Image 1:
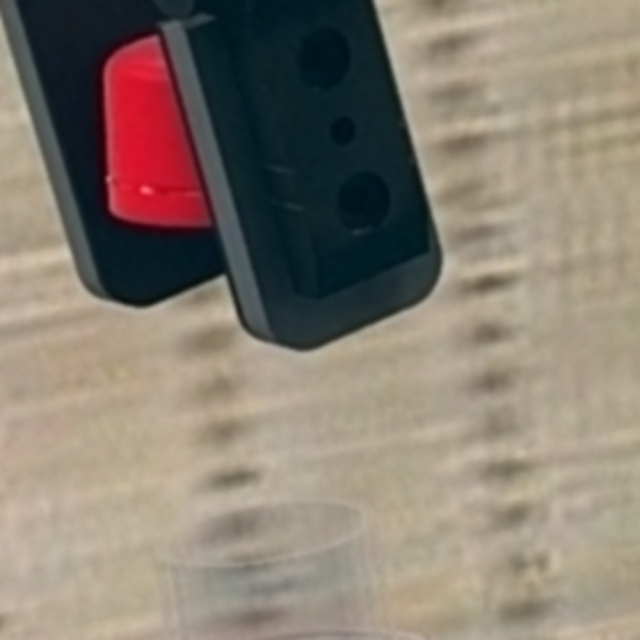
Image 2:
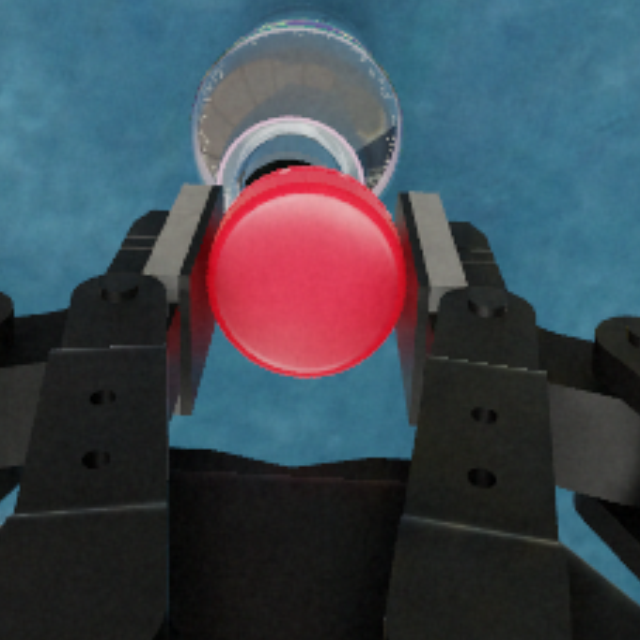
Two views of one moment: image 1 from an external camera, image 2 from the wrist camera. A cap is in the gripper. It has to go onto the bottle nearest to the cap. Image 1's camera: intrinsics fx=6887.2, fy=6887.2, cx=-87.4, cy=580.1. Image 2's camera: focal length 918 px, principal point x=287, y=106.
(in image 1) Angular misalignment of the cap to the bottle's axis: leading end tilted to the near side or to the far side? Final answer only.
Near side
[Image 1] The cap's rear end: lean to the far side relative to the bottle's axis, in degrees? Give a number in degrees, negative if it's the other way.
+3
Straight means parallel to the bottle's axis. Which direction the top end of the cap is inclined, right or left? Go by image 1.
It is inclined to the right.
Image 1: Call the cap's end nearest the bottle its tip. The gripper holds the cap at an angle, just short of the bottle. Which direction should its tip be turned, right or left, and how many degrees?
Right, 5 degrees
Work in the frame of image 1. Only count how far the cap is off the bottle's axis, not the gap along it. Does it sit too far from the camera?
No.
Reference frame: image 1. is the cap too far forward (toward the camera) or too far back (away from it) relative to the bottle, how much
too far forward, 2.4 mm
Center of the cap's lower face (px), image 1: x=252, y=200
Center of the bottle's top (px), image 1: x=264, y=531
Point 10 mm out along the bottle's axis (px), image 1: x=250, y=444
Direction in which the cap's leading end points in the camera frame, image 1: [0.07, 0.97, 0.22]
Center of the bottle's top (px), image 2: x=288, y=209
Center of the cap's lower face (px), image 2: x=307, y=257
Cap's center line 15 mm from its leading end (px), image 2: x=306, y=280
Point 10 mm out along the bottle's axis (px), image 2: x=287, y=224
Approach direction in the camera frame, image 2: [0.03, -0.17, 0.99]
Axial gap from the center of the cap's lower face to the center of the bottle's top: 37.4 mm
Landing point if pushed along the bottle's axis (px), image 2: x=308, y=197
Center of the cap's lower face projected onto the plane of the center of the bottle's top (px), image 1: x=304, y=531
